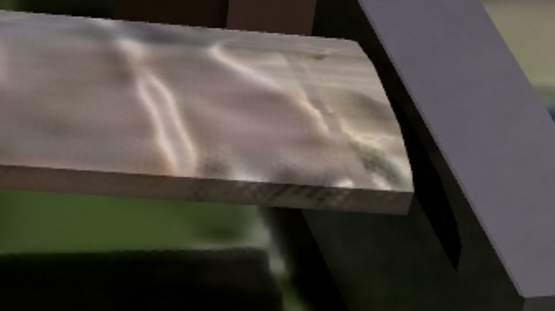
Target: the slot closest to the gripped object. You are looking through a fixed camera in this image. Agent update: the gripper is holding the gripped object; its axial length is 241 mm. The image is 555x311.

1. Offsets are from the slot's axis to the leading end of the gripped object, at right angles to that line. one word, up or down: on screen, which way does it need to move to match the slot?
down
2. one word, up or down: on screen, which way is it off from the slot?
up
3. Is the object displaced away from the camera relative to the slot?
Yes
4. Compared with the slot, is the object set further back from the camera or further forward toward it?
Further back
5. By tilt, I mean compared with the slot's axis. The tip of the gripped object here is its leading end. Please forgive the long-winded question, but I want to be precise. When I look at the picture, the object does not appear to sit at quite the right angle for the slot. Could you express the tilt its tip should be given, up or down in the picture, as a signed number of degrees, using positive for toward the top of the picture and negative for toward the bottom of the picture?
+7°
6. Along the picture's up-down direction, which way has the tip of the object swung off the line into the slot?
Downward
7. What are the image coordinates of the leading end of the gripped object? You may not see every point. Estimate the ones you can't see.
(380,115)
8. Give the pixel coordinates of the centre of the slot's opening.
(416,165)
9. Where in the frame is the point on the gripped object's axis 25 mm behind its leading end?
(239,104)
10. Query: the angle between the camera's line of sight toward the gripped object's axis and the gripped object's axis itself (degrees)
71
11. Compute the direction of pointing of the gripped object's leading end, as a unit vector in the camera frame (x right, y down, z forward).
[0.92, 0.04, 0.38]
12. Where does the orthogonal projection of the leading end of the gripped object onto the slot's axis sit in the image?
(393,166)
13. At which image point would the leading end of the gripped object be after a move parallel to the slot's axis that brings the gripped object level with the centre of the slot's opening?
(402,113)
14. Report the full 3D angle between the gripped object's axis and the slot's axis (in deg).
7
